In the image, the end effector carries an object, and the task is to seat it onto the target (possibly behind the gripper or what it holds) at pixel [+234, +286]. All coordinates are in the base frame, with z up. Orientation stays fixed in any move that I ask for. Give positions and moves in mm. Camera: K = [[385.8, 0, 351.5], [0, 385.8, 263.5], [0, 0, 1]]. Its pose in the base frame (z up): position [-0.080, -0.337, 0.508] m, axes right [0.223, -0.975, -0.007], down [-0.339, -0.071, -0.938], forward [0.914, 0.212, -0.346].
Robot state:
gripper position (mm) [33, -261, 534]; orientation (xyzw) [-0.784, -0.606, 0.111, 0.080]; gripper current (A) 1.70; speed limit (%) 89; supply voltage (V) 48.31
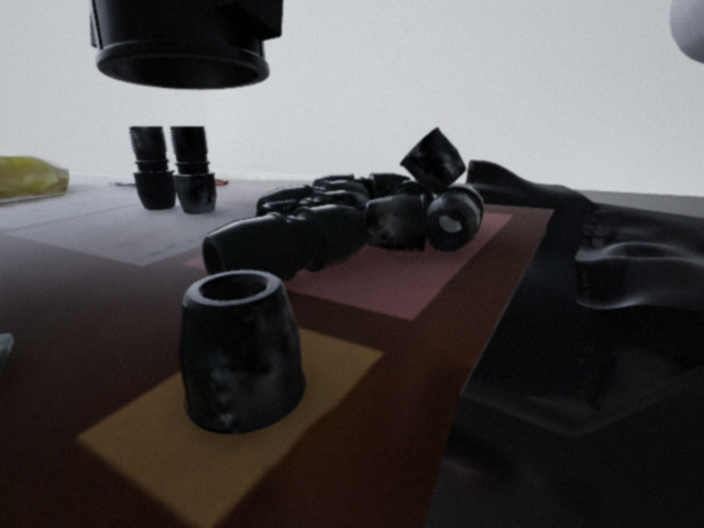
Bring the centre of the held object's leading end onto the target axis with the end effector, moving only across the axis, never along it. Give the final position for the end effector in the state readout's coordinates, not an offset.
[35, -266, 534]
